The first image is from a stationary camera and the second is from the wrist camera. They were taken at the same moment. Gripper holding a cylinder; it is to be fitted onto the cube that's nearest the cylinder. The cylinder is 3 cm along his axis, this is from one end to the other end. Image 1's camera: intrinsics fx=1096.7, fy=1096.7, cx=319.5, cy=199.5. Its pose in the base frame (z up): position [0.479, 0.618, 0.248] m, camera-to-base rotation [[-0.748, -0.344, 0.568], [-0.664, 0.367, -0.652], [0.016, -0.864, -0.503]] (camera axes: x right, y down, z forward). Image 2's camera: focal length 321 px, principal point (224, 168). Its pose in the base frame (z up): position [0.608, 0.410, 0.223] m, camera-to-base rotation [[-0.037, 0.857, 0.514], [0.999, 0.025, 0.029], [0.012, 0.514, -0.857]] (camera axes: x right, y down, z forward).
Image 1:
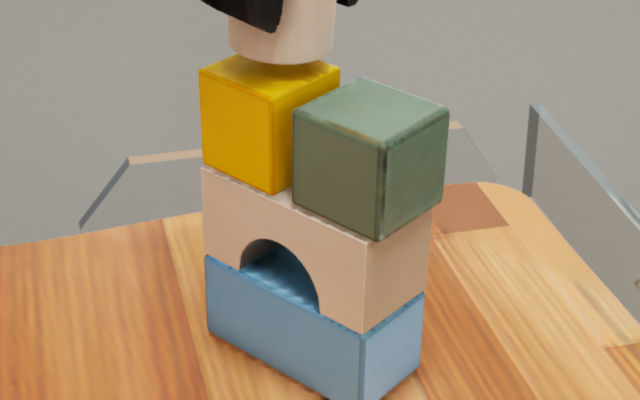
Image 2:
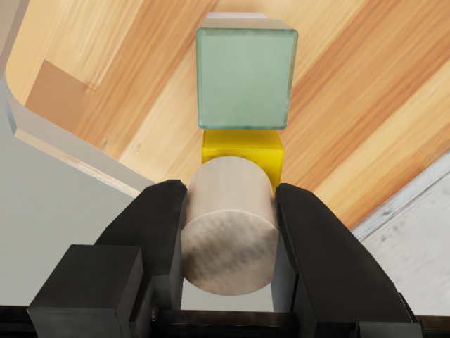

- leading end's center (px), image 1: (279, 43)
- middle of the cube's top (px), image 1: (269, 67)
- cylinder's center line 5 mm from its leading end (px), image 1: (281, 26)
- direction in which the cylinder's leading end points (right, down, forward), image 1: [-0.08, 0.85, 0.52]
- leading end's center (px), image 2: (229, 194)
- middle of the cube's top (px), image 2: (240, 184)
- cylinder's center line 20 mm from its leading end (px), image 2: (229, 231)
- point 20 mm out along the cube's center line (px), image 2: (244, 222)
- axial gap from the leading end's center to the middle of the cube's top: 6 mm
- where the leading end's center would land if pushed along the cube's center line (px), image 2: (228, 184)
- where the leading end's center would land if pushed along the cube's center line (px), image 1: (279, 62)
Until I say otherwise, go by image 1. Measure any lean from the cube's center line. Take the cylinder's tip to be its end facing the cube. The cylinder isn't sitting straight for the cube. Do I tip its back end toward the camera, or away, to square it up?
Away
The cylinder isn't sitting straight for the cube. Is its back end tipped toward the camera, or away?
Toward
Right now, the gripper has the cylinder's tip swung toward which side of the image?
Left
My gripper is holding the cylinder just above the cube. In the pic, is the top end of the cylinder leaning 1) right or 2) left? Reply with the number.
1
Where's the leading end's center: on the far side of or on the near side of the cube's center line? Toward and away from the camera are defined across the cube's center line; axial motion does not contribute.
far side
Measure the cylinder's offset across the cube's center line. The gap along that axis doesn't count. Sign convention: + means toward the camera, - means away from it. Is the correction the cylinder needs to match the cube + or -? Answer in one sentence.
The correction is +.
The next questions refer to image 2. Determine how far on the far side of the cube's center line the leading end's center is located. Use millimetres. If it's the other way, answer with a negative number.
0
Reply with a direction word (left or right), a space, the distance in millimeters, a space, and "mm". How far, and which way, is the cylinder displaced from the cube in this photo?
left 4 mm
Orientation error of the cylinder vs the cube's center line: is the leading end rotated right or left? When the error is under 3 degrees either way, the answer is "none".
none
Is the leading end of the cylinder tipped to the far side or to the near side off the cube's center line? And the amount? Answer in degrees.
4 degrees to the far side
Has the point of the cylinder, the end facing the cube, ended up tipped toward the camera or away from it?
Away from it
